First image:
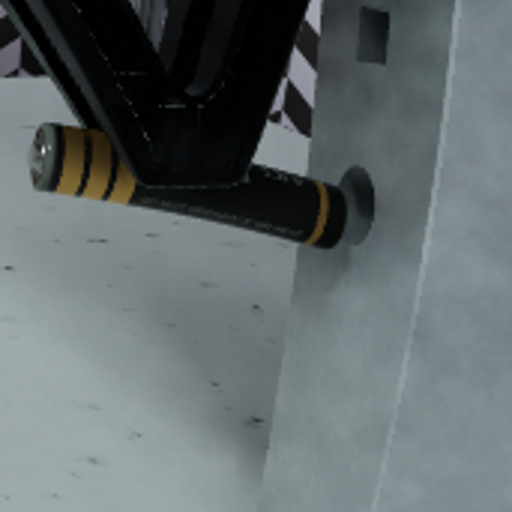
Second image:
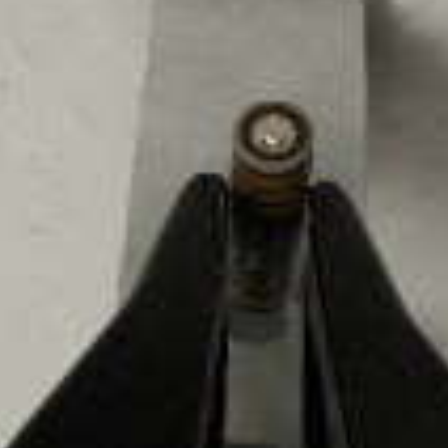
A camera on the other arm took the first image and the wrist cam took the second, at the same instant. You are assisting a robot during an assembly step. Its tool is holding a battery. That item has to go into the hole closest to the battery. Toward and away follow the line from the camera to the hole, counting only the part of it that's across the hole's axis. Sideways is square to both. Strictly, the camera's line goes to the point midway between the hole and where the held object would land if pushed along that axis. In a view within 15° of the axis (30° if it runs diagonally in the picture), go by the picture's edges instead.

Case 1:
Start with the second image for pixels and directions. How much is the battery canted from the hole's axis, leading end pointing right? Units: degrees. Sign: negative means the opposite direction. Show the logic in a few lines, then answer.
Leading end at [260, 287]
30 mm back along its center line: [269, 185]
If it were straight, that would be at [267, 168]
The difference has a component of 3.2 px right
At about 7.77 px/mm, that's 3.2 / 7.77 = 0.4 mm
Its back end leans asin(0.4 / 30) = 1° that way, so its leading end points left
Answer: -1
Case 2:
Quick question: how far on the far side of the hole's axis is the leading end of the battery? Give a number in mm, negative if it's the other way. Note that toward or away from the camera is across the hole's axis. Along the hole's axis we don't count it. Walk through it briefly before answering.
The second image: leading end at [260, 287], hole at [253, 309]
The first image: leading end at [336, 219], hole at [354, 205]
Let g be the gap along the axis, d the offset away from the second image's camera, and s the offset to the right in the second image
s ≈ 0.9 mm
In the second image it looks 3.3 mm out along the axis: 0.5 g + 0.87 d = 3.3
In the first image it looks 2.3 mm out along the axis: 0.89 g + 0.04 d + 0.45 s = 2.3
Solving: g = 2.0 mm, d = 2.6 mm
Answer: 2.6
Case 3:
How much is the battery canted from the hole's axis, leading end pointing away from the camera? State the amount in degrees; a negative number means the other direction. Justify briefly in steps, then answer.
Leading end at [260, 287]
30 mm back along its center line: [269, 185]
If it were straight, that would be at [267, 168]
The difference has a component of 16.5 px closer to the camera
At about 6.29 px/mm, that's 16.5 / 6.29 = 2.6 mm
Its back end leans asin(2.6 / 30) = 5° that way, so its leading end points farther from the camera
Answer: 5
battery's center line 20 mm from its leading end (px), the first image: [203, 186]
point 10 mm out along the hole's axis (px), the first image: [289, 193]
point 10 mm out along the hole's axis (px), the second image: [255, 274]
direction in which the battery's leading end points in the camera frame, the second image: [-0.09, 0.62, 0.78]
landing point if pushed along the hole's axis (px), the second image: [260, 293]
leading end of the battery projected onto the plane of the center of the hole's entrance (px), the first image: [349, 222]
